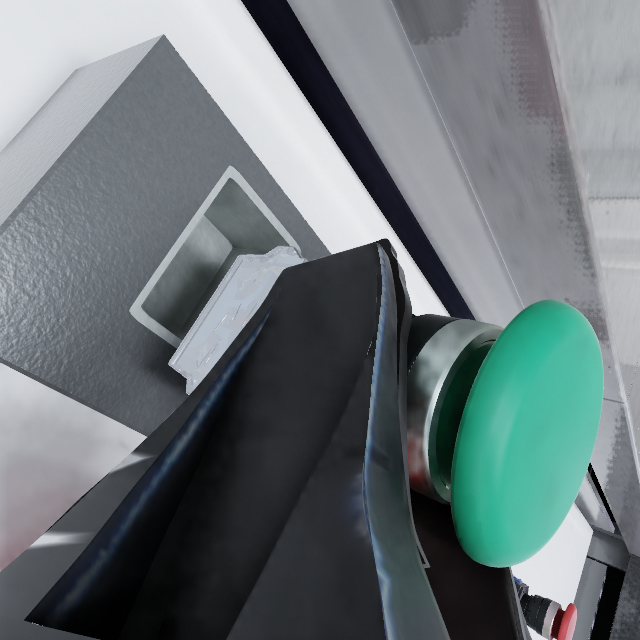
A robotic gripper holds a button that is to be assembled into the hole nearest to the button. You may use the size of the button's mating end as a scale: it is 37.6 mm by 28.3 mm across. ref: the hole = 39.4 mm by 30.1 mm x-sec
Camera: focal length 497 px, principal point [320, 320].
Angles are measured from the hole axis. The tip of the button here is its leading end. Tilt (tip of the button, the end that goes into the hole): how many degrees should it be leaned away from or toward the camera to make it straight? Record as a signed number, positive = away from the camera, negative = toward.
-6°
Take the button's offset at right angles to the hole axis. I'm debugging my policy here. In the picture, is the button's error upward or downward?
Downward
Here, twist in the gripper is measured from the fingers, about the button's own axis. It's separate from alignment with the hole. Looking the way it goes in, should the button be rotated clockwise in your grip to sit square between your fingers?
Yes
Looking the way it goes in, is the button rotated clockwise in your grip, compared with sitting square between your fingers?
No
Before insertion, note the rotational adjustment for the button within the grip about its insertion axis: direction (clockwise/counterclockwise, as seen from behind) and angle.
Clockwise, 6°
